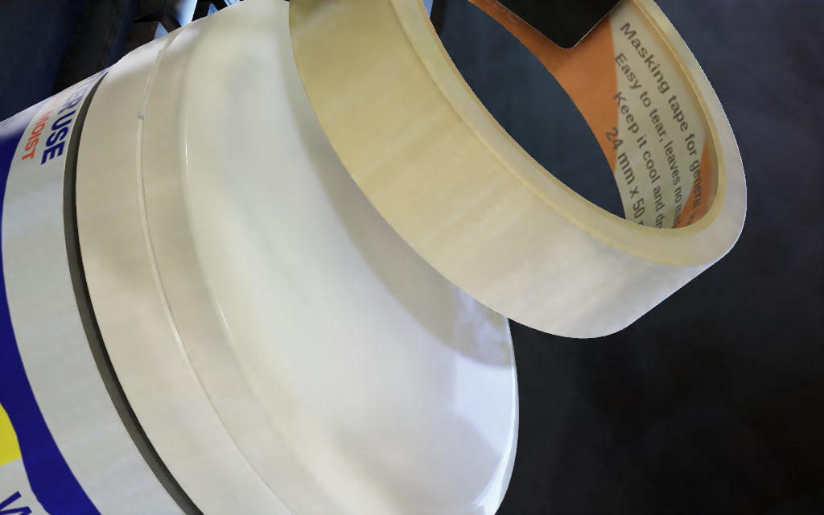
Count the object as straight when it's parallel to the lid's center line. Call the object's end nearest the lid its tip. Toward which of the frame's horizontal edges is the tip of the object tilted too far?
Toward the bottom edge

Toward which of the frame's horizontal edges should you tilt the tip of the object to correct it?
Toward the top edge

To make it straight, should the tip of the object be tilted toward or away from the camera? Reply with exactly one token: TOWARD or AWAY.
TOWARD

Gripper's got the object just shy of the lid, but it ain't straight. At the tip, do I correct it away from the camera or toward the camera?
Toward

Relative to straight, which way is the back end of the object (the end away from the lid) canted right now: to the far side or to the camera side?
Camera side

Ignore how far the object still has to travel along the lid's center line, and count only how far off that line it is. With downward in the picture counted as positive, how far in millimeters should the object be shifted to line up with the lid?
+14.0 mm

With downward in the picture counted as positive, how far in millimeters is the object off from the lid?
-14.0 mm

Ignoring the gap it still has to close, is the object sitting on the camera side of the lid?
No
